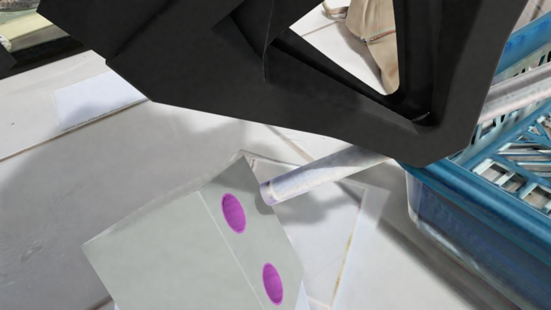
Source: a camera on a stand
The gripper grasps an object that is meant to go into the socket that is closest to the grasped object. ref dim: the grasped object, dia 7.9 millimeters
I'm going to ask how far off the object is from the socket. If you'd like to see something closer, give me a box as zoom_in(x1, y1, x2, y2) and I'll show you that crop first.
zoom_in(190, 110, 360, 280)
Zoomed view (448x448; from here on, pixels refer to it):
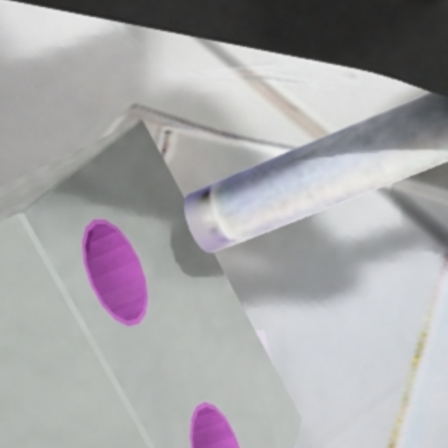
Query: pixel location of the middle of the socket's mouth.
(116, 271)
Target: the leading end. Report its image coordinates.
(200, 223)
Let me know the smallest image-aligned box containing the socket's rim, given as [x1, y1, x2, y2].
[85, 224, 144, 321]
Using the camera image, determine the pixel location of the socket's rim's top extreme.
(96, 223)
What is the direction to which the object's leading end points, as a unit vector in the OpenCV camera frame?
[-0.87, 0.39, 0.31]
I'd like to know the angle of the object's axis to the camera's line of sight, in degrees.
68°
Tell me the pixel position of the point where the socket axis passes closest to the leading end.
(189, 239)
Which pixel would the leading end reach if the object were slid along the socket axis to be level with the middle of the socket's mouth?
(129, 253)
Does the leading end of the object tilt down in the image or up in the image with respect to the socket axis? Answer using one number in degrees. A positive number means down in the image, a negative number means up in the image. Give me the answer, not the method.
-1
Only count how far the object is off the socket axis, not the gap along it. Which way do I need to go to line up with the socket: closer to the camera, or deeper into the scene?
Closer to the camera.
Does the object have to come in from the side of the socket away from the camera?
Yes
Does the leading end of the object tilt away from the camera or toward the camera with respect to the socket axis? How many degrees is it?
0°
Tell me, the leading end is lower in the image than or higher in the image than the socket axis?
Higher
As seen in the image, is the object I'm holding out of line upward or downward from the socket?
upward
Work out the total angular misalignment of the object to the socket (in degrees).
1°
